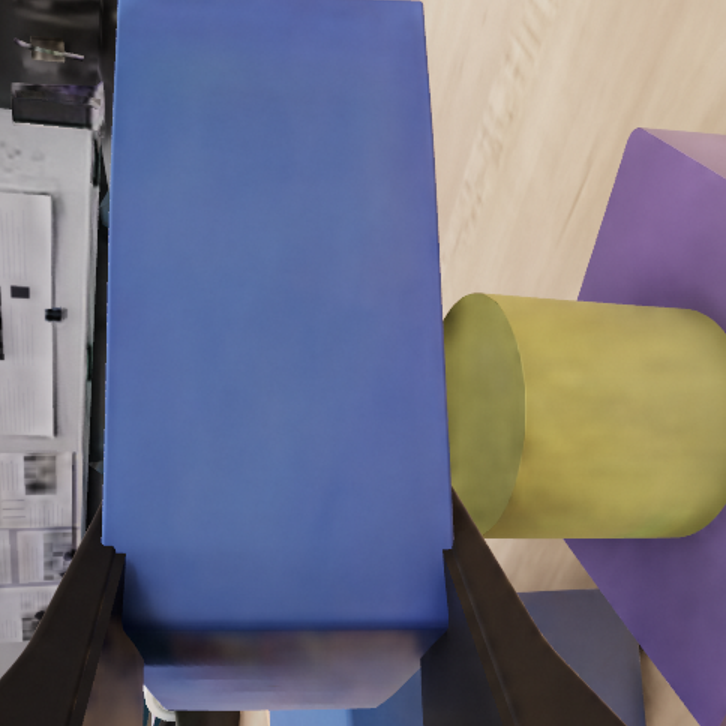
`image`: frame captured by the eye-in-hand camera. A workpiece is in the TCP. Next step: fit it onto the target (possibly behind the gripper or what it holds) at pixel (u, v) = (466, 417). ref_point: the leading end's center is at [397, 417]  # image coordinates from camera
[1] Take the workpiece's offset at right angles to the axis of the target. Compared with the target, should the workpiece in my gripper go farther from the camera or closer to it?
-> It should go farther from the camera.
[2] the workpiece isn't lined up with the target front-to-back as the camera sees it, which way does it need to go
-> back, away from the camera
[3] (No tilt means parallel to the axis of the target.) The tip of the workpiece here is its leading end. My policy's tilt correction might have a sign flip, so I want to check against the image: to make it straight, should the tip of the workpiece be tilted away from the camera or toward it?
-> The tip should be tilted away from the camera.
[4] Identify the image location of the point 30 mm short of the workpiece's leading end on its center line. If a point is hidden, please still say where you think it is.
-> [190, 417]
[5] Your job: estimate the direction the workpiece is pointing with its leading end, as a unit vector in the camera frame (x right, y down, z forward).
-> [1.00, -0.01, 0.07]
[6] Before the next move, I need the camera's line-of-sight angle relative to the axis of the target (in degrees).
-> 65°
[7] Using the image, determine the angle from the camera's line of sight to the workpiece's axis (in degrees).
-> 82°
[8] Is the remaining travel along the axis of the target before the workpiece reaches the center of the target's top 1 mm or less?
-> No
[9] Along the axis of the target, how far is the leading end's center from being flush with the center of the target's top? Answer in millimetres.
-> 15 mm
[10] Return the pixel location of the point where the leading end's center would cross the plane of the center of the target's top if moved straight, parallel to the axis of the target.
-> [492, 416]
